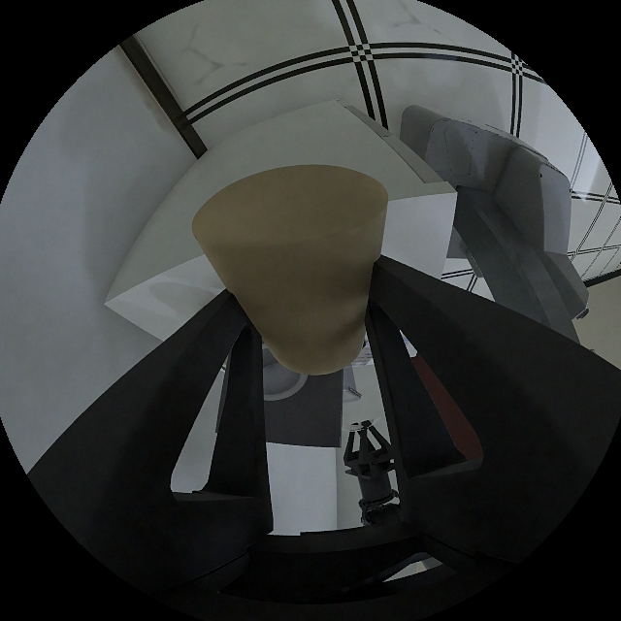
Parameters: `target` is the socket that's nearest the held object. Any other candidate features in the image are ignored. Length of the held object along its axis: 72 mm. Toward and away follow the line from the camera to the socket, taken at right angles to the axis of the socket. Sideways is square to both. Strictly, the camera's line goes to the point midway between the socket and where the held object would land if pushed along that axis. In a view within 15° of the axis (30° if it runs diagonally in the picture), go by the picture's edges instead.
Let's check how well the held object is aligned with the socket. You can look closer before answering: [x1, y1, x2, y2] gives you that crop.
[190, 170, 500, 480]
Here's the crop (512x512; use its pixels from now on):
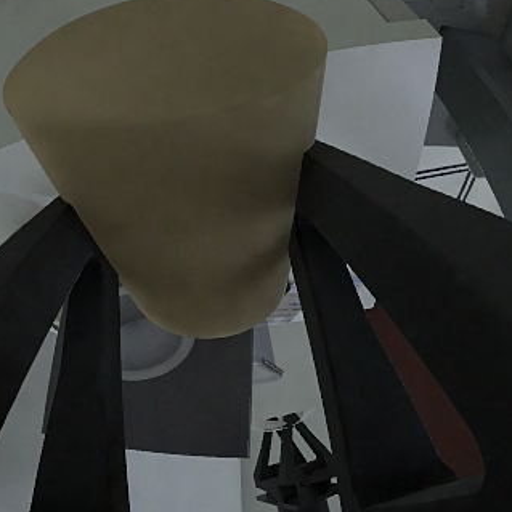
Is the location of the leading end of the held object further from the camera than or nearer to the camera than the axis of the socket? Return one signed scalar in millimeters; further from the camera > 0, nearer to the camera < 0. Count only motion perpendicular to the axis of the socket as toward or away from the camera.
-20.5
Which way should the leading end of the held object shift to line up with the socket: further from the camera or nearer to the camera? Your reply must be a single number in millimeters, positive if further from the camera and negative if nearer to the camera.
20.5
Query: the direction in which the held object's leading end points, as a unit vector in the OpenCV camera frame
[0.11, 0.53, 0.84]
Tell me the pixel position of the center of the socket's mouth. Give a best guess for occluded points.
(132, 331)
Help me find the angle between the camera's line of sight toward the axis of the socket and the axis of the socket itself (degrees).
22 deg
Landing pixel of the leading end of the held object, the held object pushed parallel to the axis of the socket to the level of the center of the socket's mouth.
(218, 335)
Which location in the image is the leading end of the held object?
(209, 280)
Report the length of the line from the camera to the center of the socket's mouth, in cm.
16.5 cm
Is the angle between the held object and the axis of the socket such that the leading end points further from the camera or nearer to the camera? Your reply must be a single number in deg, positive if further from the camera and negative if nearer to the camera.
-2
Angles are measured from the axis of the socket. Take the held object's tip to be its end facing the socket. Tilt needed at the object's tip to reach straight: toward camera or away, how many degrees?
Away, 2°
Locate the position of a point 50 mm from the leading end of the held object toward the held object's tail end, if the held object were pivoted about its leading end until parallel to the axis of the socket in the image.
(188, 157)
